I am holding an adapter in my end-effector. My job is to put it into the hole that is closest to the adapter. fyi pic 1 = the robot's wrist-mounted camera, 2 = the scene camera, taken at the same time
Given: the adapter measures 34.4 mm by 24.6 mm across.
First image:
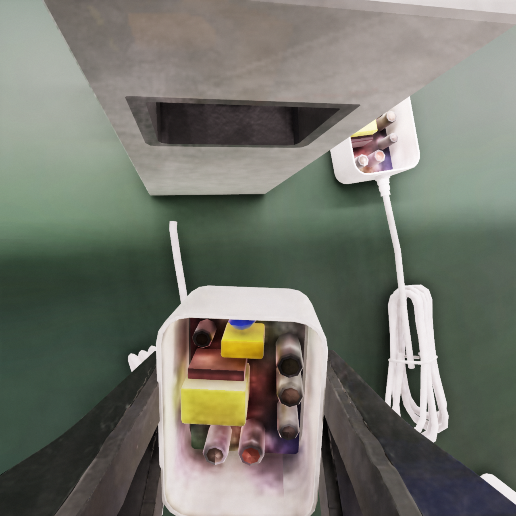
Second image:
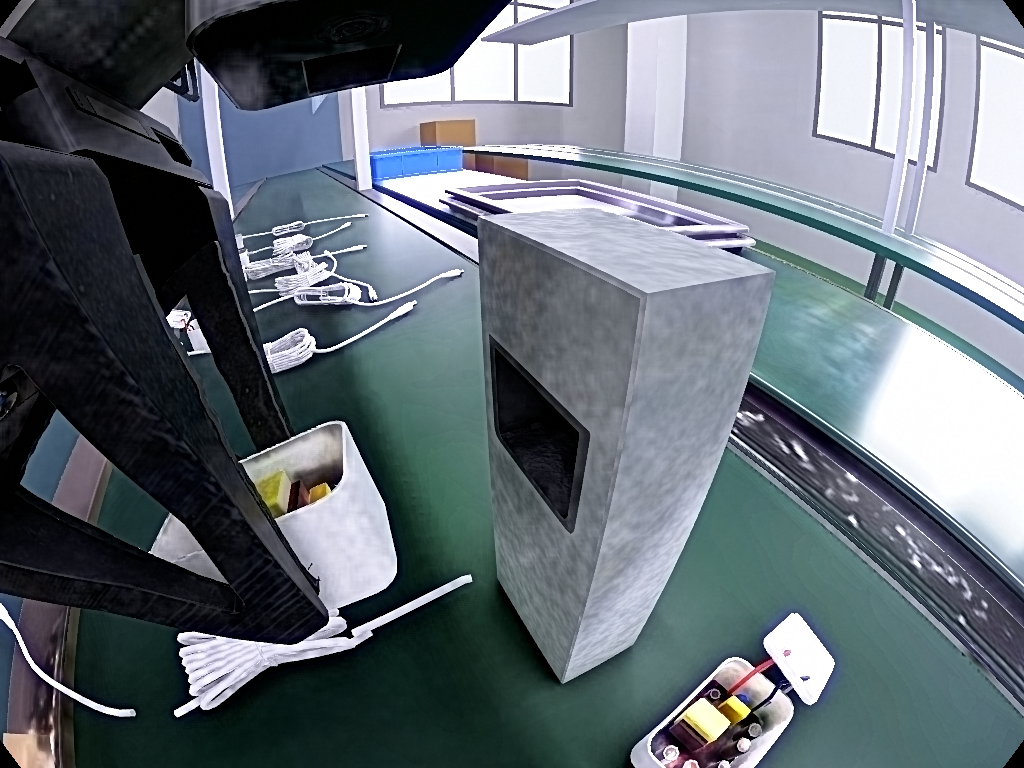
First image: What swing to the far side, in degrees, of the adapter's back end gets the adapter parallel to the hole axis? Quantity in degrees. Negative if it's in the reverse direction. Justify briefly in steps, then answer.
If it were straight, the adapter would be seen about 97° from end-on
It's seen about 107° from end-on
Its back end leans 107 - 97 = 10° to the far side, so its leading end points to the near side
Final answer: -10
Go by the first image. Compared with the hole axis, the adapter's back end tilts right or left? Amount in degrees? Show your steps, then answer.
Leading end at x=246, y=296
50 mm back along its center line: x=241, y=487
If it were straight, that would be at x=255, y=513
The difference has a component of 12.7 px left
At about 4.17 px/mm, that's 12.7 / 4.17 = 3.0 mm
Its back end leans asin(3.0 / 50) = 3° that way, so its leading end points right
Final answer: Left, 3 degrees
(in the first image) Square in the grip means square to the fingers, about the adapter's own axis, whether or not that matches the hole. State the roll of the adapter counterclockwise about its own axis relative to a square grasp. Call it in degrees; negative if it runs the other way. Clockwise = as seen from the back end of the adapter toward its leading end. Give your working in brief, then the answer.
Across its leading end, its midline runs from x=183, y=294 to x=309, y=299
Square in the fingers, that would run from x=182, y=295 to x=309, y=297
So it's rolled about 3° counterclockwise
Final answer: 3
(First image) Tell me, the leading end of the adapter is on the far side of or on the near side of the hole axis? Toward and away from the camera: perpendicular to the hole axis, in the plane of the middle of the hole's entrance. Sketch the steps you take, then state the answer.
The first image: leading end at x=246, y=296, hole at x=237, y=128
The second image: leading end at x=372, y=492, hole at x=530, y=433
Let g be the gap along the axis, d the offset away from the first image's camera, and s the offset to the right in the first image
s ≈ 0.3 mm
In the first image it looks 36.0 mm out along the axis: 0.95 g + 0.3 d = 36.0
In the second image it looks 1.8 mm across the axis (down is positive): 0.83 d + 0.56 s = 1.8
Solving: g = 37.3 mm, d = 2.0 mm
Final answer: Far side
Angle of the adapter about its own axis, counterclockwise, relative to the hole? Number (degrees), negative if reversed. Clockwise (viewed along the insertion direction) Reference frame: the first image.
14
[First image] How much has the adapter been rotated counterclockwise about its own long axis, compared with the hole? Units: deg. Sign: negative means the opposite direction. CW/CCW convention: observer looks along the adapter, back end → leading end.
14
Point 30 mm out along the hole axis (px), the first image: x=243, y=265
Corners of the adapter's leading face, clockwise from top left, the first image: x=193, y=280, x=305, y=284, x=315, y=318, x=168, y=312
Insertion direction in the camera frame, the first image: [-0.04, -1.00, -0.03]
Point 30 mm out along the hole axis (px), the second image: x=402, y=474
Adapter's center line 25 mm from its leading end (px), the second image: x=271, y=534
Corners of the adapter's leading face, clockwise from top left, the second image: x=346, y=417, x=388, y=499, x=406, y=575, x=348, y=480
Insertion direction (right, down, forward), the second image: [0.89, -0.25, 0.37]
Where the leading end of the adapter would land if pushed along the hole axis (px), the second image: x=531, y=440
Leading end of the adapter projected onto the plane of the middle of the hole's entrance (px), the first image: x=239, y=130
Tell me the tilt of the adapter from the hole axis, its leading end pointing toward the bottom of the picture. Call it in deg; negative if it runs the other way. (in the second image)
-6
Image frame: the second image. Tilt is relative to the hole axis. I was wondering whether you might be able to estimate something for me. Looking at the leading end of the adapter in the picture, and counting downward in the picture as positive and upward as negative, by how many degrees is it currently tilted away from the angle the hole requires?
-6°
